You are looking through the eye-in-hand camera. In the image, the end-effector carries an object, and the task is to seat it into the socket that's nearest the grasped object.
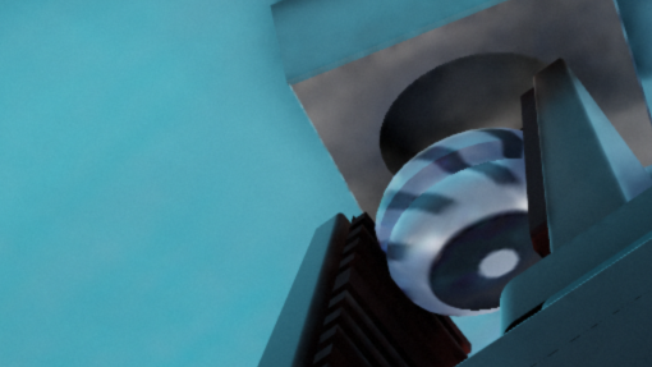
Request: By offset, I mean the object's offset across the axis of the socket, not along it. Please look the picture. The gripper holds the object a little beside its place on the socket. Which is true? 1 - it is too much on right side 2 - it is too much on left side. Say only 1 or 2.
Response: 2

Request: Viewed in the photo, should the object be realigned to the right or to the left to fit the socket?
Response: Right

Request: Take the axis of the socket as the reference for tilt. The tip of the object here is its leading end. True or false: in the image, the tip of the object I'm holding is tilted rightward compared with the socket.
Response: False
